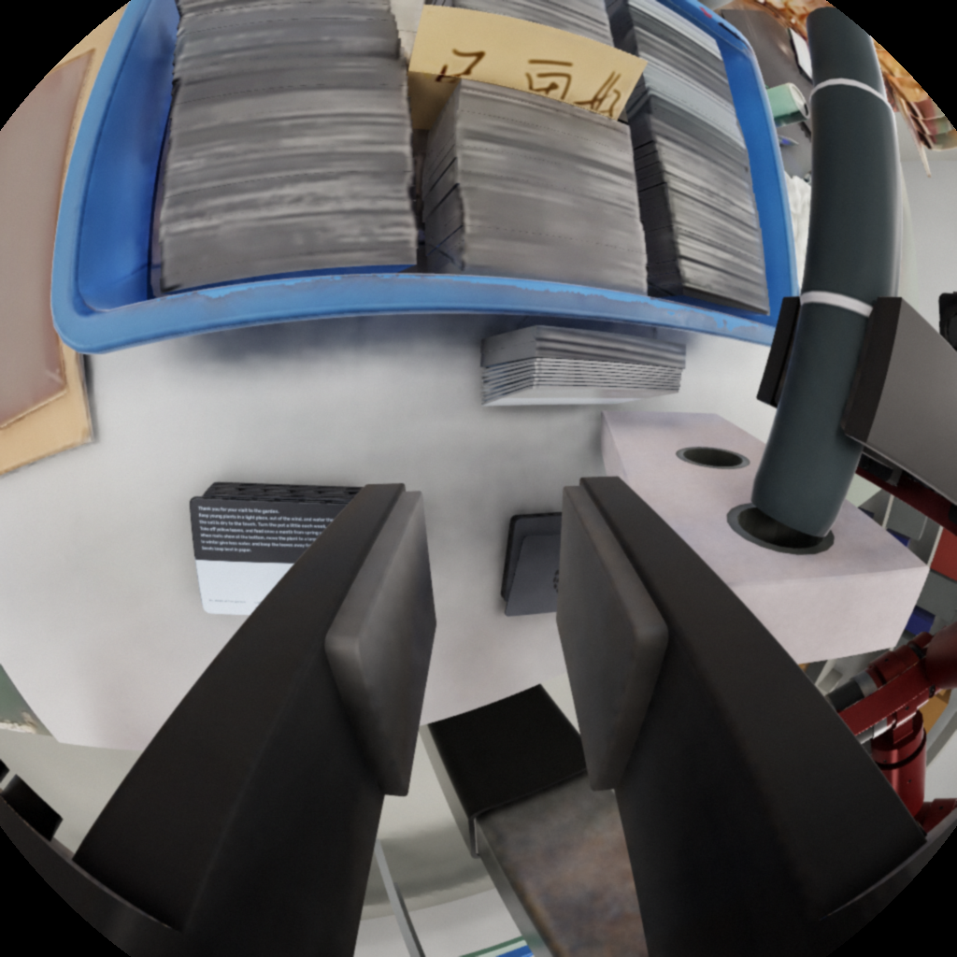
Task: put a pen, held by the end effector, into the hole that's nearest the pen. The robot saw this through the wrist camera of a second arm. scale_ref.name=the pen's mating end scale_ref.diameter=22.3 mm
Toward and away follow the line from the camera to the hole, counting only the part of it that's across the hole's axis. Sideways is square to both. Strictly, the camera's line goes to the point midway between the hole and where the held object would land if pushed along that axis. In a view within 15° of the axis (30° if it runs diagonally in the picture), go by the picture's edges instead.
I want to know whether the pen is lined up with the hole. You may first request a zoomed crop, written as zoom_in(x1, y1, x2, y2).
zoom_in(487, 190, 957, 660)
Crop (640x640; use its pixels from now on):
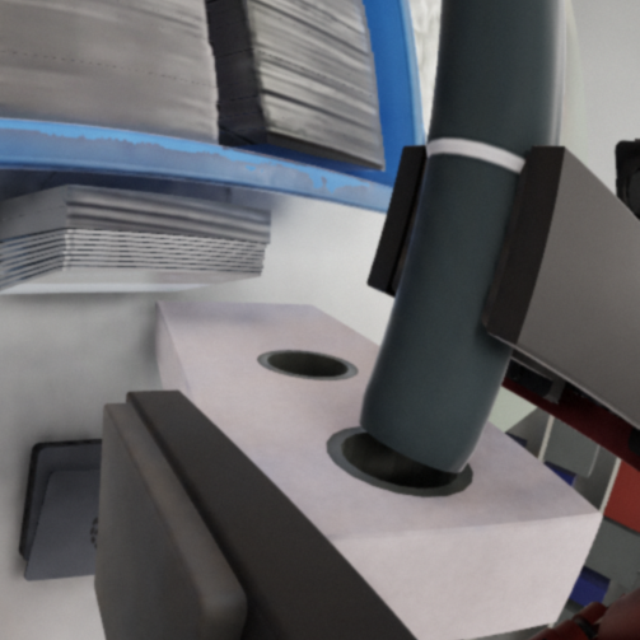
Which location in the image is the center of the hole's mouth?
(400, 457)
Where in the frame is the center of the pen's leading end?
(410, 443)
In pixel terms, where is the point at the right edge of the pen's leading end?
(463, 469)
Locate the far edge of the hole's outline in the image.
(405, 435)
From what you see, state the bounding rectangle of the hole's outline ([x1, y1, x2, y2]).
[341, 431, 458, 488]
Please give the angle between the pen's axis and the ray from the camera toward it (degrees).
79
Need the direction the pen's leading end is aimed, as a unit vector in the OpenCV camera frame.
[-0.19, 0.92, 0.35]
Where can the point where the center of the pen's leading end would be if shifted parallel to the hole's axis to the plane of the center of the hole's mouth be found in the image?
(405, 469)
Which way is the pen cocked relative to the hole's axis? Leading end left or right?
left
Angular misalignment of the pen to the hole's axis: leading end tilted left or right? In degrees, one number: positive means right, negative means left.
-11
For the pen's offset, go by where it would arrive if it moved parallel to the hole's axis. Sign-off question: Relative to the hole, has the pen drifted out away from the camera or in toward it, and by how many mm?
In toward the camera, 4.7 mm
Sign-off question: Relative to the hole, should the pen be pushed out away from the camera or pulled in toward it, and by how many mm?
Out away from the camera, 4.7 mm
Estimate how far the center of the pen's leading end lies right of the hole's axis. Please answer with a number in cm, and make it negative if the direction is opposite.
0.14
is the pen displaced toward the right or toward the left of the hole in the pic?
toward the right
